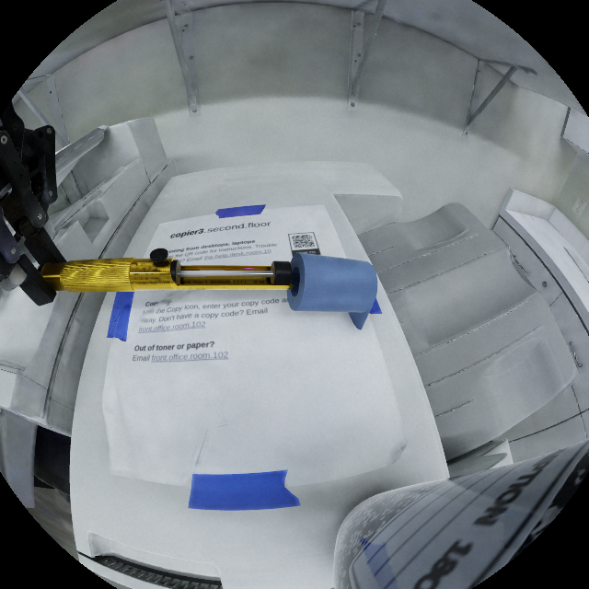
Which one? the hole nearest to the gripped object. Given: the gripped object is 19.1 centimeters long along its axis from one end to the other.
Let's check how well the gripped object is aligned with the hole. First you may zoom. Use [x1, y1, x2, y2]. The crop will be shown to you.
[200, 210, 340, 350]
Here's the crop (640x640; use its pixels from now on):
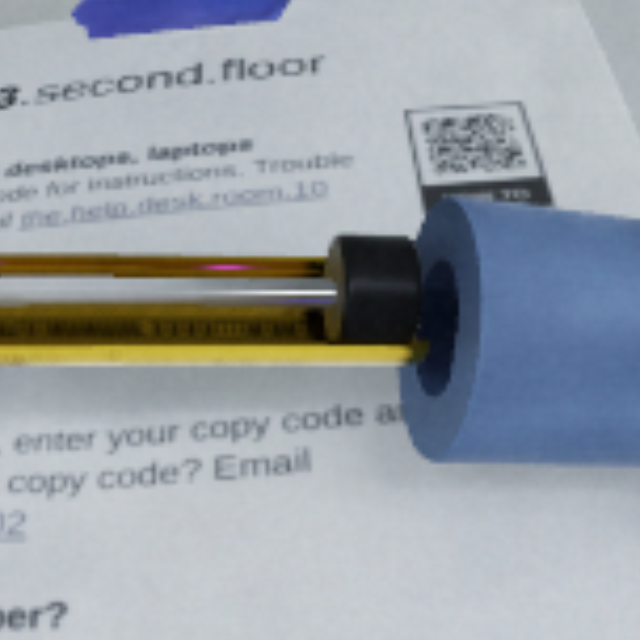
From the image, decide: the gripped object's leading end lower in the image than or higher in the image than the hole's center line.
Higher
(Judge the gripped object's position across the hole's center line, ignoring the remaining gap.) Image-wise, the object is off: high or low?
High
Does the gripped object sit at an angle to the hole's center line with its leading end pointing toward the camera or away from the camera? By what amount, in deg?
1 degree toward
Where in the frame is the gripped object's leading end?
[415, 300]
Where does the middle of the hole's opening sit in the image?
[434, 328]
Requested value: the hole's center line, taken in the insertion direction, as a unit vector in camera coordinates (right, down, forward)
[0.95, 0.05, 0.31]
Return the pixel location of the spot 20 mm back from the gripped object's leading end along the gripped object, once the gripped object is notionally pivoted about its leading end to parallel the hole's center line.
[268, 290]
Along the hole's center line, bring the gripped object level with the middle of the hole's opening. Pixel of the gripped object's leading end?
[434, 302]
